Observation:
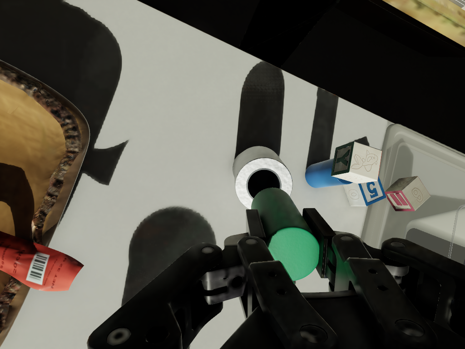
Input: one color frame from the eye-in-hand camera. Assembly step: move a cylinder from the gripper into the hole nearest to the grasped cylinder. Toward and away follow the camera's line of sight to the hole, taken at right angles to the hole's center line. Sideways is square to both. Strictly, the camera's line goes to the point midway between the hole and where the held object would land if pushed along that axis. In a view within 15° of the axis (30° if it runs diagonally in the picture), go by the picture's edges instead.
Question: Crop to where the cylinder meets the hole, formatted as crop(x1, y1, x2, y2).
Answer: crop(180, 160, 330, 310)
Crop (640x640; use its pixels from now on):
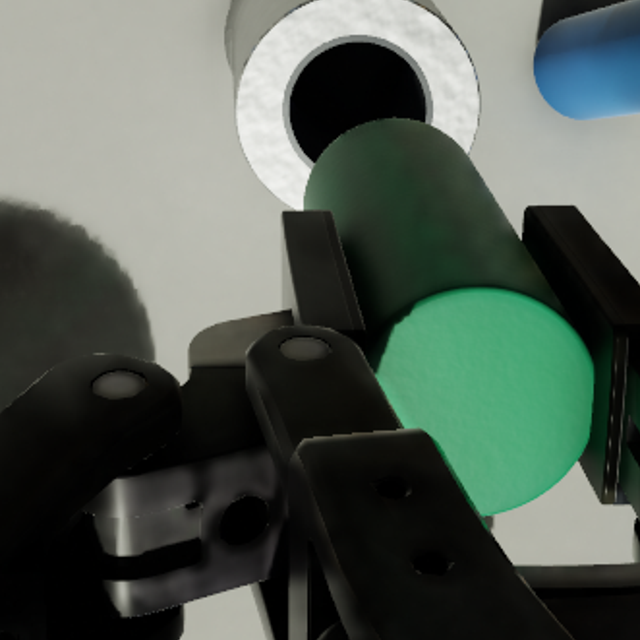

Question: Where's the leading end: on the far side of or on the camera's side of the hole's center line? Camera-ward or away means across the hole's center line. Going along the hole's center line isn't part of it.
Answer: camera's side

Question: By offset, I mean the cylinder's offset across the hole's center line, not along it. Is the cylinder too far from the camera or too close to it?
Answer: Too close to the camera, by 7.4 mm.

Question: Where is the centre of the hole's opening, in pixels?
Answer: (357, 110)

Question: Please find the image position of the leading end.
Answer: (392, 205)

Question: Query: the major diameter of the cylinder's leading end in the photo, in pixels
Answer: 180 px

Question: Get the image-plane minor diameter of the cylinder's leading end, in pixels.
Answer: 171 px

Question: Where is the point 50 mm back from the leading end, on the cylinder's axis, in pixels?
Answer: (453, 354)

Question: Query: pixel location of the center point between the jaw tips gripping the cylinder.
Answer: (423, 279)

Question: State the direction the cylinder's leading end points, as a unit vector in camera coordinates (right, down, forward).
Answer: [-0.02, -0.25, 0.97]

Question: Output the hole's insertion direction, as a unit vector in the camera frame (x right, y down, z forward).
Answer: [-0.01, -0.27, 0.96]

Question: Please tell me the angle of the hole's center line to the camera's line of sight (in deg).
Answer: 18.9°

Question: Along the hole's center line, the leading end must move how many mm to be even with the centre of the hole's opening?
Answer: 70.4 mm

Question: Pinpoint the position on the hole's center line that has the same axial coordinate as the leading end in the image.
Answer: (405, 245)

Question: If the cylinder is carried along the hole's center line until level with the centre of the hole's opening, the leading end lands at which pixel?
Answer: (347, 79)

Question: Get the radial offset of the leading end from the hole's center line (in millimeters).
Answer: 7.4 mm
